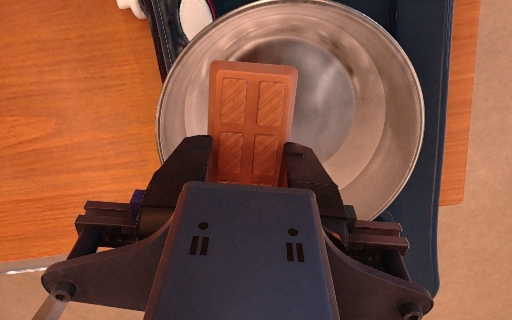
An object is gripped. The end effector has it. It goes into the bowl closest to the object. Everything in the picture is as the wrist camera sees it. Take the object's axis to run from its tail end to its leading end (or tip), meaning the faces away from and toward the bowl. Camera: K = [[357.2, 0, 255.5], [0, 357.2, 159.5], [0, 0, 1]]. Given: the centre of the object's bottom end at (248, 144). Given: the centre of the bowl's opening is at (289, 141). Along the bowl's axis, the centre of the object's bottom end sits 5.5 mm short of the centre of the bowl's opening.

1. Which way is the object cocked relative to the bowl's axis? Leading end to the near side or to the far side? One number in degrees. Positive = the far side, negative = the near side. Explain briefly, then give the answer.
If it were straight, the object would be seen about 21° from end-on
It's seen about 19° from end-on
Its tail end leans 21 - 19 = 2° to the near side, so its leading end points to the far side
So: 2

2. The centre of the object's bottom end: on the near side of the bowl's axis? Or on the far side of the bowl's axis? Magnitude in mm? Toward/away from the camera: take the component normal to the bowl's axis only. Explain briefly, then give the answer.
Leading end at (248, 144), bowl at (289, 141)
Gap along the axis ≈ 5.5 mm
Pushed straight in, it lands at (248, 139)
Its miss has a component of 4.9 px to the near side
Scale that way ≈ 2.12 px/mm
Offset = 4.9 / 2.12 = 2.3 mm
So: Near side, 2.3 mm
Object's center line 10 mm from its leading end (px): (247, 152)
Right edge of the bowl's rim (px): (418, 130)
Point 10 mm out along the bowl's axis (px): (291, 149)
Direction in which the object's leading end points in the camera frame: [-0.01, -0.36, 0.93]
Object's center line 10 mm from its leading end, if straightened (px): (247, 153)
